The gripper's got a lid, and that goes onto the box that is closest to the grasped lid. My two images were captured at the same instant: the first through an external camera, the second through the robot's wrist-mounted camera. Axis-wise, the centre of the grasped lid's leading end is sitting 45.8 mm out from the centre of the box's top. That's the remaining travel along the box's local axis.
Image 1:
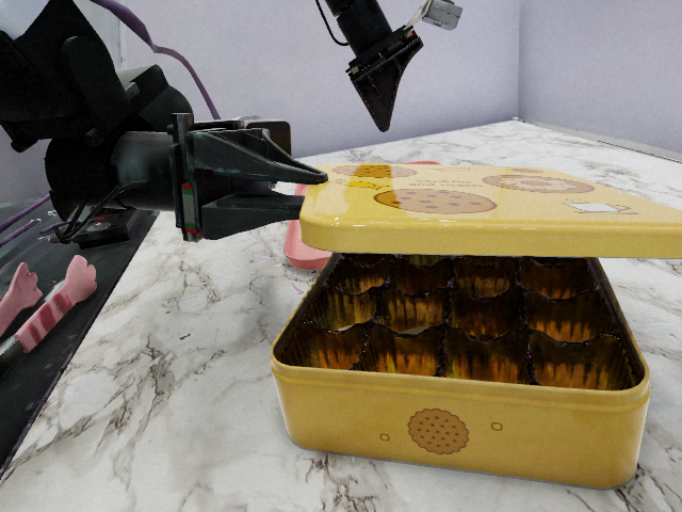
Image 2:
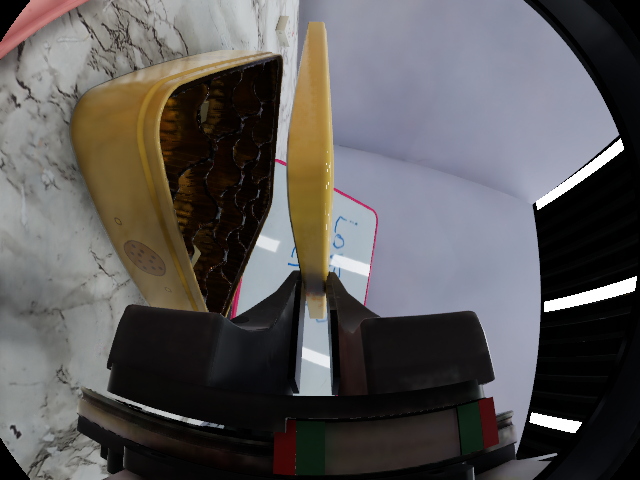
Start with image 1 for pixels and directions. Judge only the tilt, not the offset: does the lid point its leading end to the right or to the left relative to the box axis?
Left

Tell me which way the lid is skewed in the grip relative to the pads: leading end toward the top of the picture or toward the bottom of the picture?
Down

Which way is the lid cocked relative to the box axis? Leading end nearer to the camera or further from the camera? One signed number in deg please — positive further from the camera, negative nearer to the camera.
-8

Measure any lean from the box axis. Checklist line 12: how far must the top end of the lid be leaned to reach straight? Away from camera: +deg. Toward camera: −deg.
-8°

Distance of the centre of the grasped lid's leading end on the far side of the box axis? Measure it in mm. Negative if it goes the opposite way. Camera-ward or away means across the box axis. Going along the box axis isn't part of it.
+11.0

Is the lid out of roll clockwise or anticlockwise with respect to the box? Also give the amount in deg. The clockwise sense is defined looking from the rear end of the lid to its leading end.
Anticlockwise, 17°
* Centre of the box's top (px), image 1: [448, 282]
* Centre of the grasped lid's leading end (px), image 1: [461, 206]
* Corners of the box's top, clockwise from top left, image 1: [347, 228], [583, 223], [665, 398], [256, 365]
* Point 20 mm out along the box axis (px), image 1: [446, 253]
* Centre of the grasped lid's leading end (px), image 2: [308, 171]
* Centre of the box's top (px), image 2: [246, 180]
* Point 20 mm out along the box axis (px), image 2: [270, 184]
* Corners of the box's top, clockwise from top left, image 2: [150, 92], [285, 52], [273, 204], [218, 339]
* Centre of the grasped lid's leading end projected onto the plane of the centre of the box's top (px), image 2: [250, 161]
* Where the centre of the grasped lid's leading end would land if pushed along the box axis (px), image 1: [463, 273]
